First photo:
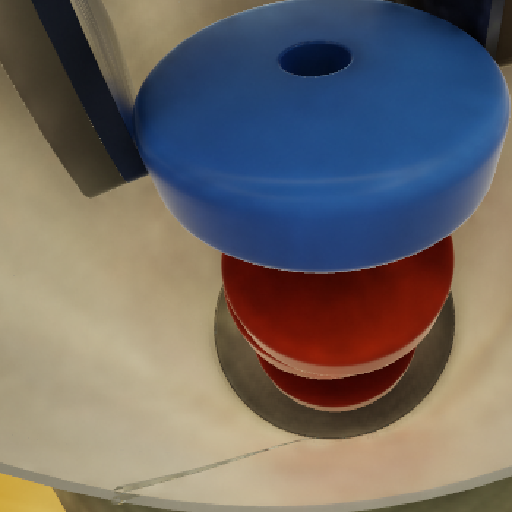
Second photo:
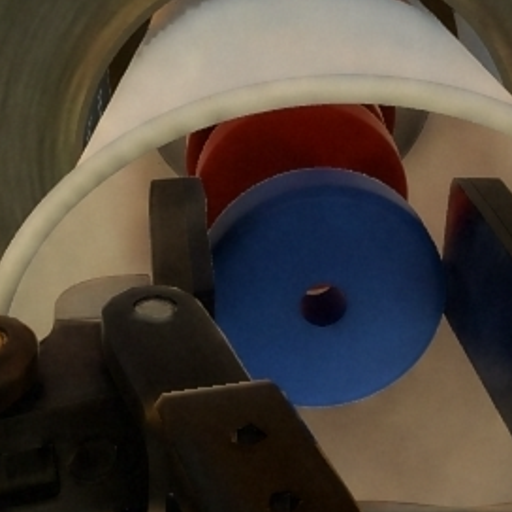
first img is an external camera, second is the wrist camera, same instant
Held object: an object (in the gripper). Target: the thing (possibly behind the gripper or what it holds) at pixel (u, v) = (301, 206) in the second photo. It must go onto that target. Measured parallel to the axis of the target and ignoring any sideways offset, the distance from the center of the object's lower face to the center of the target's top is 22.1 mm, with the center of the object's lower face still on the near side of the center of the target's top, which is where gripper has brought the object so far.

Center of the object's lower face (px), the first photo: (323, 136)
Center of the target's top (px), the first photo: (336, 242)
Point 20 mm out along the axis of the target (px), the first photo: (326, 152)
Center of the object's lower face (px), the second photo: (313, 274)
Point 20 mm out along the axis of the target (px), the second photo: (311, 269)
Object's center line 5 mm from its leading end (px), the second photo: (318, 289)
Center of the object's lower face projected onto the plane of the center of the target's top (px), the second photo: (302, 203)
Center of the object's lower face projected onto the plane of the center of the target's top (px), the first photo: (335, 239)

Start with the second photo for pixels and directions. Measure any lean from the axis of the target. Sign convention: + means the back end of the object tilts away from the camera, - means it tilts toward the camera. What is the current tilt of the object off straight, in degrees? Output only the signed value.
-4

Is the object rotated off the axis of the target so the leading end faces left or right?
Left

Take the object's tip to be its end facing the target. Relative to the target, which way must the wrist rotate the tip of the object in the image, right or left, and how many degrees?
Right, 5 degrees
